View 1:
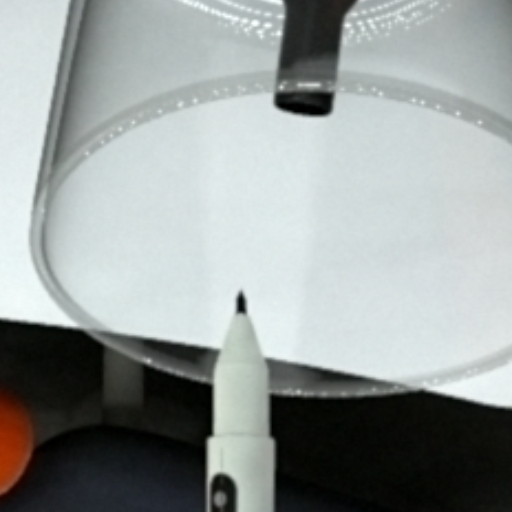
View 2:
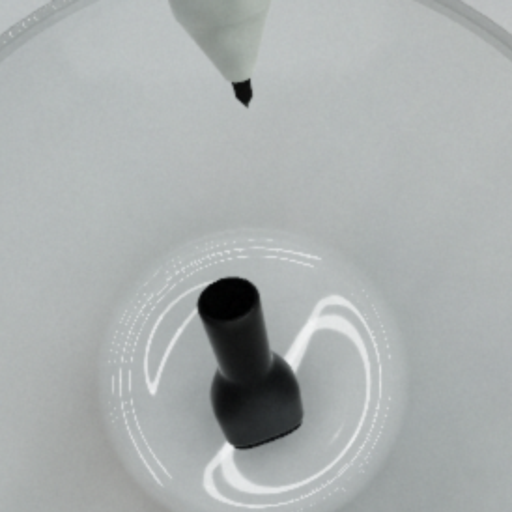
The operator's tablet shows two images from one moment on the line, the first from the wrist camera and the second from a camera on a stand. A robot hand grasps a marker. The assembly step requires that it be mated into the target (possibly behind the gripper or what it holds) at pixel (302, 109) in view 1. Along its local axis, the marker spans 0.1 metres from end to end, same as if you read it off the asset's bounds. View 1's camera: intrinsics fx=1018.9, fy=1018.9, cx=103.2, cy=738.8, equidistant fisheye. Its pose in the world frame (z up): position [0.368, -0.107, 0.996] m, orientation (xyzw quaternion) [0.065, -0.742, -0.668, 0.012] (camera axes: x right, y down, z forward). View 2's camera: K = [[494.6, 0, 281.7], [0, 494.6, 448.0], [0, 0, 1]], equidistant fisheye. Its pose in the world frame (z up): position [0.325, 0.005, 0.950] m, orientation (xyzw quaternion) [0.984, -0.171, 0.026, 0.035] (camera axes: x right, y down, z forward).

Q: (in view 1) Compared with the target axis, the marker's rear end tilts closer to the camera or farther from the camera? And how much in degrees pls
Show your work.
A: If it were straight, the marker would be seen about 86° from end-on
It's seen about 73° from end-on
Its rear end leans 86 - 73 = 13° closer to the camera, so its leading end points farther from the camera
Final answer: 13° closer
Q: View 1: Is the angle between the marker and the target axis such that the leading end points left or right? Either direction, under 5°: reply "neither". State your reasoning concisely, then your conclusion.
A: Leading end at (240, 287)
30 mm back along its center line: (241, 465)
If it were straight, that would be at (217, 463)
The difference has a component of 24.5 px right
At about 6.08 px/mm, that's 24.5 / 6.08 = 4.0 mm
Its rear end leans asin(4.0 / 30) = 8° that way, so its leading end points left
Final answer: left
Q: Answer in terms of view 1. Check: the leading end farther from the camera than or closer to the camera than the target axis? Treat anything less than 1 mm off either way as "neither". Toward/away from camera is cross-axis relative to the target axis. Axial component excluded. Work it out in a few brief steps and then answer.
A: View 1: leading end at (240, 287), target at (302, 109)
View 2: leading end at (247, 108), target at (227, 299)
Let g be the gap along the axis, d the offset away from view 1's camera, and s the offset to the right in view 1
s ≈ -6.4 mm
In view 1 it looks 31.2 mm out along the axis: 0.97 g + 0.25 d = 31.2
In view 2 it looks 19.8 mm out along the axis: 0.68 g + 0.71 d - 0.19 s = 19.8
Solving: g = 33.7 mm, d = -6.1 mm
Final answer: closer
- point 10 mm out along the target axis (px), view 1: (295, 163)
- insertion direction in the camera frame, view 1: [0.11, -0.92, -0.38]
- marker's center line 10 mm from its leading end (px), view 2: (230, 36)
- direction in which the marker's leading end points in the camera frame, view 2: [0.10, 0.15, 0.98]
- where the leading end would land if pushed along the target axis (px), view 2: (281, 303)
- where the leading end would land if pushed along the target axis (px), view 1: (265, 95)
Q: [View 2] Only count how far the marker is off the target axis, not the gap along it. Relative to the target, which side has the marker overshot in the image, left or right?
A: Right
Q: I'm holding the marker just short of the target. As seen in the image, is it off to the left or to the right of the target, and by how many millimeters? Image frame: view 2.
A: To the right, 8.0 mm
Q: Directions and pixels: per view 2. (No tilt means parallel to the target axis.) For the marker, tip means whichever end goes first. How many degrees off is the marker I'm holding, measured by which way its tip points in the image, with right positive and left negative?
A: 3°
